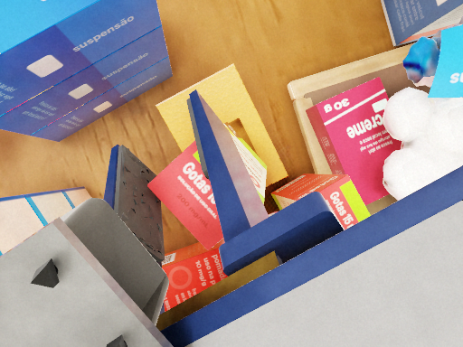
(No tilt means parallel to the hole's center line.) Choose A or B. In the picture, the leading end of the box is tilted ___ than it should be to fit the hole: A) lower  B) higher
A

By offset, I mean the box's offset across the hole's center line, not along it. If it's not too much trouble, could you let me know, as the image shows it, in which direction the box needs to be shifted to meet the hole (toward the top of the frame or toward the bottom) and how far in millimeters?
Toward the top of the frame, 1.5 mm

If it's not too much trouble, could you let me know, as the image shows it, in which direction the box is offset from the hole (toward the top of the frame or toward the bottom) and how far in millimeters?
Toward the bottom of the frame, 1.5 mm

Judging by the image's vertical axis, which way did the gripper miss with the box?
Down

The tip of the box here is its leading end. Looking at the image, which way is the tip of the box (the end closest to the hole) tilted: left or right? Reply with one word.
right

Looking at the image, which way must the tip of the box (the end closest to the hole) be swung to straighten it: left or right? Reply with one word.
left

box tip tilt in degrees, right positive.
6

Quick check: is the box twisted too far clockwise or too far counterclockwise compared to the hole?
counterclockwise

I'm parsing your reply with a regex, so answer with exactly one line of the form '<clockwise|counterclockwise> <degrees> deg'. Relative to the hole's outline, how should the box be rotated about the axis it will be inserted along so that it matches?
clockwise 16 deg
